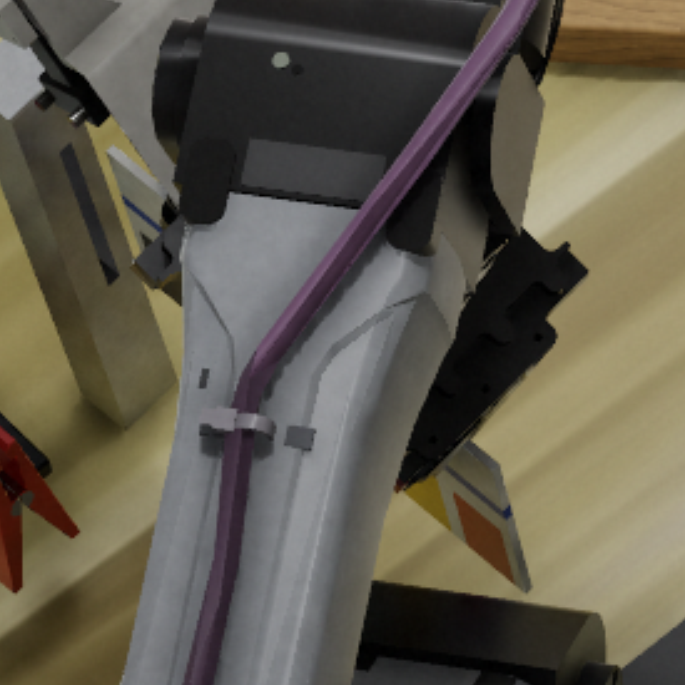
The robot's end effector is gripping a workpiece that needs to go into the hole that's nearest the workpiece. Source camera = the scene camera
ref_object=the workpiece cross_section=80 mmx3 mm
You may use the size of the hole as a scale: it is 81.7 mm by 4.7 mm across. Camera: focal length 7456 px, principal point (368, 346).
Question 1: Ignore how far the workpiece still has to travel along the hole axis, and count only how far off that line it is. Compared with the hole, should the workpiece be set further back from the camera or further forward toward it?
Further back
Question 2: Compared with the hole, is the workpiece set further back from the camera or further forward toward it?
Further forward
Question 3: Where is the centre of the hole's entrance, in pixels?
(90, 215)
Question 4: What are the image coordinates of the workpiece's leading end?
(131, 213)
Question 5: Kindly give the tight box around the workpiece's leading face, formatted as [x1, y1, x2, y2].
[105, 144, 157, 281]
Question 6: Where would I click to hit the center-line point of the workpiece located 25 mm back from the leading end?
(193, 264)
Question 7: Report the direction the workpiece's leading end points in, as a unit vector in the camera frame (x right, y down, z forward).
[-0.71, -0.58, 0.40]
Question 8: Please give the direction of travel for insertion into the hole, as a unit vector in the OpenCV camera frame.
[-0.71, -0.57, 0.41]
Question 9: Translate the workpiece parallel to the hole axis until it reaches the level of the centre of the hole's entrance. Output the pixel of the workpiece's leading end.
(93, 182)
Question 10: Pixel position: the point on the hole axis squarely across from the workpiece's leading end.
(128, 246)
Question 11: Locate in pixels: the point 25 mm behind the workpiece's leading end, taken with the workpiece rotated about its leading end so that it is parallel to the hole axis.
(193, 263)
